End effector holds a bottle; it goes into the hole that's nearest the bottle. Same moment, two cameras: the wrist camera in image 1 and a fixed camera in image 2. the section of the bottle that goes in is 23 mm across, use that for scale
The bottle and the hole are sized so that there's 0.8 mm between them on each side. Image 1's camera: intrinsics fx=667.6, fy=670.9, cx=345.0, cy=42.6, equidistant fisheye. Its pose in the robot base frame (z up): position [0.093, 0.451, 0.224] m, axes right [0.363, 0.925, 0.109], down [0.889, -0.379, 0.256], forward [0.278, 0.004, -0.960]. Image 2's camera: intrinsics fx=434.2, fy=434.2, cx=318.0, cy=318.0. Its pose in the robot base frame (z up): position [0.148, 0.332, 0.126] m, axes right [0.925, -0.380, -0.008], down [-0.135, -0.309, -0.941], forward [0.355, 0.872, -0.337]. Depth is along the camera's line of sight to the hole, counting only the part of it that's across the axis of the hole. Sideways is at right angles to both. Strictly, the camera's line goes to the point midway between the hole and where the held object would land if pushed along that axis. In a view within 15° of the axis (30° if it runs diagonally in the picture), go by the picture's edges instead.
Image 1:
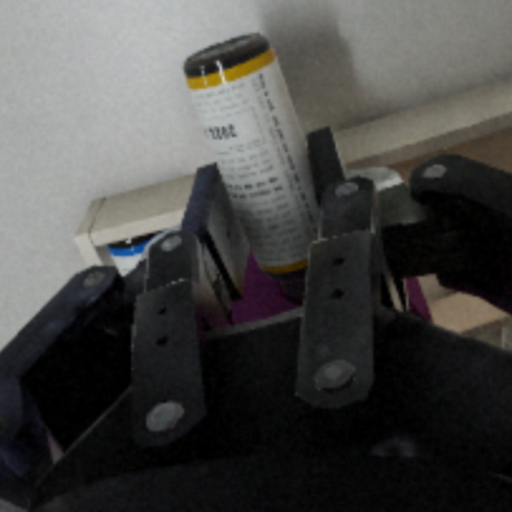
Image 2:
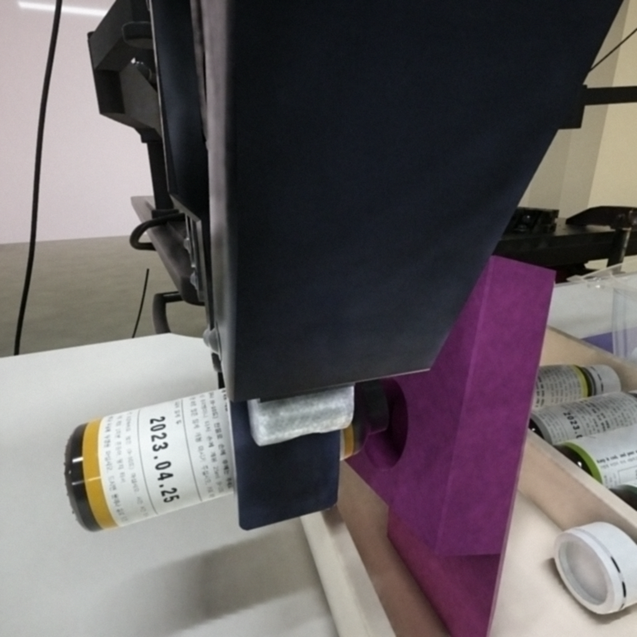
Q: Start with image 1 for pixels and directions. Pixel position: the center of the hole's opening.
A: (316, 271)
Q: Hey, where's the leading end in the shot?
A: (310, 281)
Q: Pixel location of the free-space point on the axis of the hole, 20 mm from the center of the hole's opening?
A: (297, 227)
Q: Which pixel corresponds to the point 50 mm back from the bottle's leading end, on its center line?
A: (248, 119)
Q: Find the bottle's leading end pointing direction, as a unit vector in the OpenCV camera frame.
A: [0.30, 0.94, 0.19]
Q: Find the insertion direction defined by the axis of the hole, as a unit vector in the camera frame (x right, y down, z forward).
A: [0.23, 0.82, 0.52]
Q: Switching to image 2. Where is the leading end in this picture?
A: (375, 399)
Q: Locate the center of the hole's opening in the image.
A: (382, 422)
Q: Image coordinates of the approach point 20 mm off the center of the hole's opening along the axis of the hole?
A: (313, 416)
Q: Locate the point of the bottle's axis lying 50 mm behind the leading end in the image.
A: (175, 453)
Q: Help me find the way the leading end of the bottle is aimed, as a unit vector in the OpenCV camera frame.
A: [0.95, -0.20, 0.25]
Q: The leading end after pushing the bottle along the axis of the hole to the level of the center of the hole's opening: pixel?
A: (392, 401)
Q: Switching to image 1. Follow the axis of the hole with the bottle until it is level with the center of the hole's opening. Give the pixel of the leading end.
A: (315, 291)
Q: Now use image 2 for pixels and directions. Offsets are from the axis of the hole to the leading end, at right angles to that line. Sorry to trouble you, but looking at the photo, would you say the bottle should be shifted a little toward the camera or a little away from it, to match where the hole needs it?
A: away
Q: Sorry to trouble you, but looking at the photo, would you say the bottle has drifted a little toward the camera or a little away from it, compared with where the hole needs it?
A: toward
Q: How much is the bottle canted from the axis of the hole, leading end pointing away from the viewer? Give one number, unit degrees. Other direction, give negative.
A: -9
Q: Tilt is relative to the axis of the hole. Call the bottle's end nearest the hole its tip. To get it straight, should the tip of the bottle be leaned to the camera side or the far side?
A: Lean it 9° to the far side.
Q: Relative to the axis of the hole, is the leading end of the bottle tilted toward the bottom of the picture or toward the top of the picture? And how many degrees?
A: Up, 19°
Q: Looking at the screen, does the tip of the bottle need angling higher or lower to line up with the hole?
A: Lower
